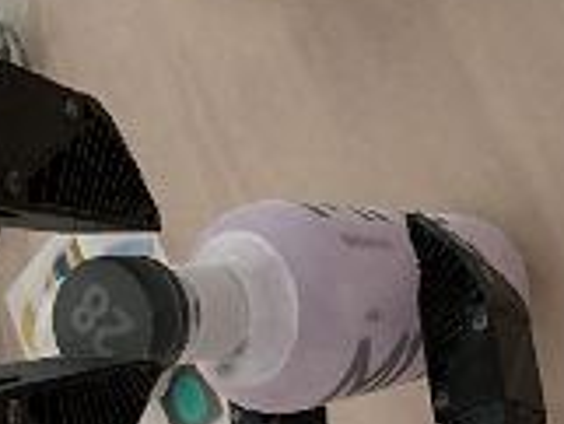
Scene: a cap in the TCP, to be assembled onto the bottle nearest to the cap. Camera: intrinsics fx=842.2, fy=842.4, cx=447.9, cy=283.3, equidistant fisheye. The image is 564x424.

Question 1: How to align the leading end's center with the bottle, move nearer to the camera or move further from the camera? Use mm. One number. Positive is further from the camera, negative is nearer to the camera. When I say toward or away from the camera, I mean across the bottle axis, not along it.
-0.6

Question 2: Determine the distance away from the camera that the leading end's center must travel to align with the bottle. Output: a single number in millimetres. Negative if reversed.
-0.6

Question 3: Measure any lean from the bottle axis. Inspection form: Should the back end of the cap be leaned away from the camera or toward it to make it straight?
The back end should be leaned 16° away from the camera.
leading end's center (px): (138, 317)
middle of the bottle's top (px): (171, 315)
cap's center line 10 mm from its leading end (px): (116, 319)
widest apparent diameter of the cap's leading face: 126 px
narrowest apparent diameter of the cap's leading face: 104 px
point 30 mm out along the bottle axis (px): (79, 322)
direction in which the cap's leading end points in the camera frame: [0.18, 0.00, 0.98]
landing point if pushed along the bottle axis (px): (169, 315)
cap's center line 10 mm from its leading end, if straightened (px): (107, 320)
